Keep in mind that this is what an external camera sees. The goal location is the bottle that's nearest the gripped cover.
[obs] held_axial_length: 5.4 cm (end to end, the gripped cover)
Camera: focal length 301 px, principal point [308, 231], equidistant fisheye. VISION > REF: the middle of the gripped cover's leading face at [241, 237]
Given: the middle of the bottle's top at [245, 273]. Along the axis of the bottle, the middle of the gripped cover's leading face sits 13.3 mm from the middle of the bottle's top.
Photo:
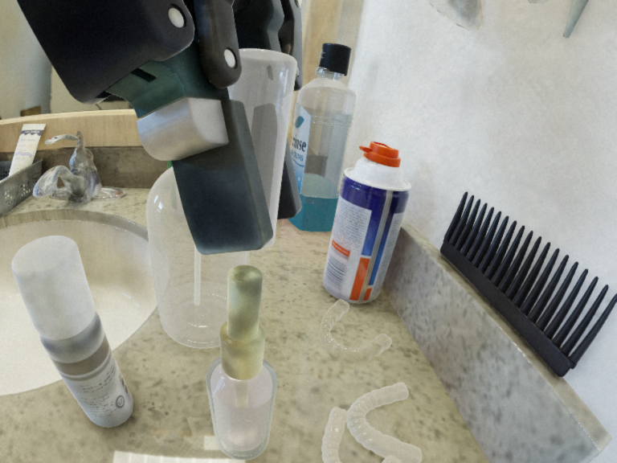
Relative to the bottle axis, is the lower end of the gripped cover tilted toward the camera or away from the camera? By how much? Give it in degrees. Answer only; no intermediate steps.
4 degrees toward
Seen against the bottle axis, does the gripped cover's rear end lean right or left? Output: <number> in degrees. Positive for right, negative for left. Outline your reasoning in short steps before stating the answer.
Lower end at [241, 237]
50 mm back along its center line: [257, 69]
If it were straight, that would be at [257, 68]
The difference has a component of 0.2 px right
At about 3.71 px/mm, that's 0.2 / 3.71 = 0.1 mm
Its rear end leans asin(0.1 / 50) = 0° that way
Final answer: 0
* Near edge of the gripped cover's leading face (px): [240, 252]
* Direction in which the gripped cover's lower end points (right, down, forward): [-0.14, 0.92, 0.37]
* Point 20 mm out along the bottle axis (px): [248, 218]
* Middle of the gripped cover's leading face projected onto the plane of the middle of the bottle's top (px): [239, 272]
